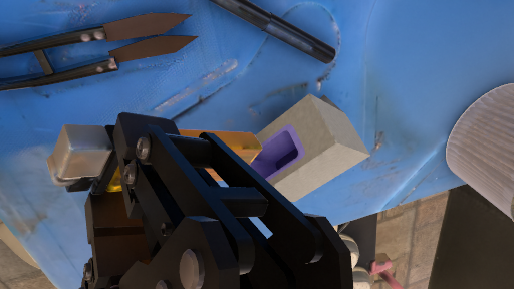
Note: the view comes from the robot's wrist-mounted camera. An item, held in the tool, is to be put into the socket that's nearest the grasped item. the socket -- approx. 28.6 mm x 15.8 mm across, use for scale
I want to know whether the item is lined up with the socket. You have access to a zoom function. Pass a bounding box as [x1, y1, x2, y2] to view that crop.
[80, 0, 360, 280]
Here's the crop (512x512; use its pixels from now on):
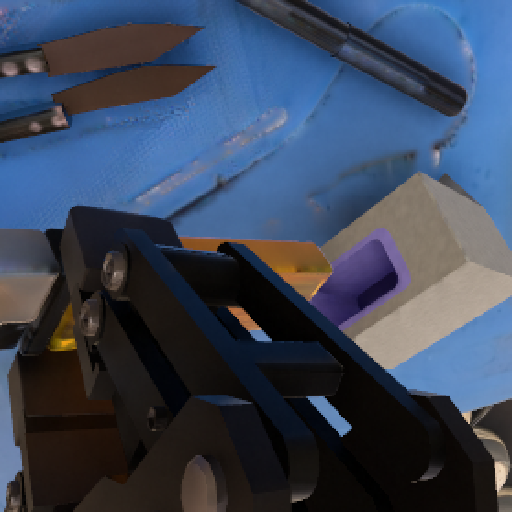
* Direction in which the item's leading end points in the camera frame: [0.66, 0.00, 0.75]
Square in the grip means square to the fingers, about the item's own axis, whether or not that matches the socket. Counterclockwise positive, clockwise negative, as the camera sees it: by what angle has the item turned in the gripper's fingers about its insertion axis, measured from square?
-7°
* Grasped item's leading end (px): (302, 285)
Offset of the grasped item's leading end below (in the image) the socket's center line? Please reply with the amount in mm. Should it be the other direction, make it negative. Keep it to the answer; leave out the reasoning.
2.4
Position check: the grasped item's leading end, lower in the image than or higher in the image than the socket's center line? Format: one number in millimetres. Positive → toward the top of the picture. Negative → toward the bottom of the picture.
-2.4
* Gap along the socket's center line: 19.3 mm
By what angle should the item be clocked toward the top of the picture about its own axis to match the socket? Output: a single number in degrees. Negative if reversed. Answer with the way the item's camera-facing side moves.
-9
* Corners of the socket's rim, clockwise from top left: (305, 289), (378, 235), (401, 282), (325, 335)
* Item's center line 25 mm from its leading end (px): (228, 287)
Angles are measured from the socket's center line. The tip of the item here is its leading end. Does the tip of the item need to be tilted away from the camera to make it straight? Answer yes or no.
yes
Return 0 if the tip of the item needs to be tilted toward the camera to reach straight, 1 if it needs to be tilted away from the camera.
1
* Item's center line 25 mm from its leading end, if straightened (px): (235, 272)
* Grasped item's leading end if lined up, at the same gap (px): (310, 277)
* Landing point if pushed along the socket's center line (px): (344, 293)
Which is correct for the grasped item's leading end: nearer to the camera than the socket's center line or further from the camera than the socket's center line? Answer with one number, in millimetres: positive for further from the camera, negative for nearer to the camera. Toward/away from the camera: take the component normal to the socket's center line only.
1.9
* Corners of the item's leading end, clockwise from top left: (316, 240), (338, 270), (289, 328), (271, 299)
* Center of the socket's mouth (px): (351, 286)
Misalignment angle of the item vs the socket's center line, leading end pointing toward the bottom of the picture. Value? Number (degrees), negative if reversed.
-9
